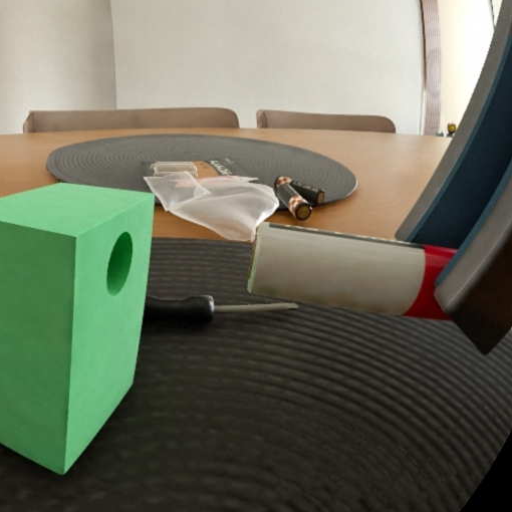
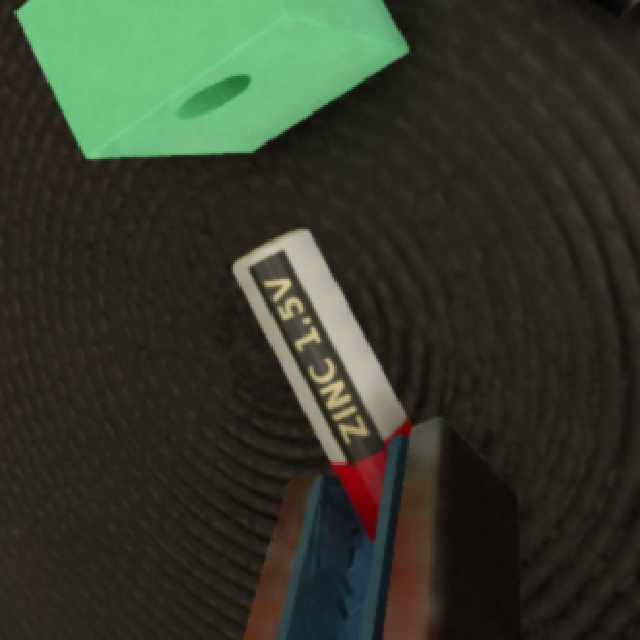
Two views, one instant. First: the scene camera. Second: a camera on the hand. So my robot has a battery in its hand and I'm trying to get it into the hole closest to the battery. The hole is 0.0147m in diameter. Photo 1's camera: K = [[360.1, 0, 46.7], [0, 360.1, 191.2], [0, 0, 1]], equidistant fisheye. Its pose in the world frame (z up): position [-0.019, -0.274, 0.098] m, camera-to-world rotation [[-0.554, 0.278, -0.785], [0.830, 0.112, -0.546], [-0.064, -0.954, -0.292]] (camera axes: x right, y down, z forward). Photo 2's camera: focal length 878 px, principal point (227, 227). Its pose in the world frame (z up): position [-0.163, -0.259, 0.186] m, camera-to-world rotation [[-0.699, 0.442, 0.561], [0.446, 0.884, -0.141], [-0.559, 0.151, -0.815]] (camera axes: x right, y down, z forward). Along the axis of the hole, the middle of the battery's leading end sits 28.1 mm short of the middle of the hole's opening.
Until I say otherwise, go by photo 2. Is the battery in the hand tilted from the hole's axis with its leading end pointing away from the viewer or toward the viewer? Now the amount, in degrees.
0.4° toward
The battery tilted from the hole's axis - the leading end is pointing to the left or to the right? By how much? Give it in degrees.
0.4° left
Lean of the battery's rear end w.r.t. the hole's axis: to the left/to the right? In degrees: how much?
0.4° right
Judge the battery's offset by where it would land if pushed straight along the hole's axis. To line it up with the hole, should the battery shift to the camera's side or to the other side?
the other side
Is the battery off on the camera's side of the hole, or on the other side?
the camera's side
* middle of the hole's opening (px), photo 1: (120, 264)
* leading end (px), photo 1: (251, 256)
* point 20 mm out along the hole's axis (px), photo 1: (208, 281)
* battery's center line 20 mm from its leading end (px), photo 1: (345, 270)
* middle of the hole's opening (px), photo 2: (213, 97)
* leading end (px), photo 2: (267, 244)
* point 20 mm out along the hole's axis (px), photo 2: (265, 197)
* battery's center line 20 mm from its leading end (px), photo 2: (324, 354)
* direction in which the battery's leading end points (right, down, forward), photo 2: [-0.45, -0.88, 0.14]
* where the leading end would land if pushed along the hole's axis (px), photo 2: (192, 97)
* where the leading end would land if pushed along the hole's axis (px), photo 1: (122, 235)
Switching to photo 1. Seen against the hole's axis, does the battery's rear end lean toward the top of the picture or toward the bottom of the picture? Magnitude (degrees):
0.4° down
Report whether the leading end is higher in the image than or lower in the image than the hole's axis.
higher
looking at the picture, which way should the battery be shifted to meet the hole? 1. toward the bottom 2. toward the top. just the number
1
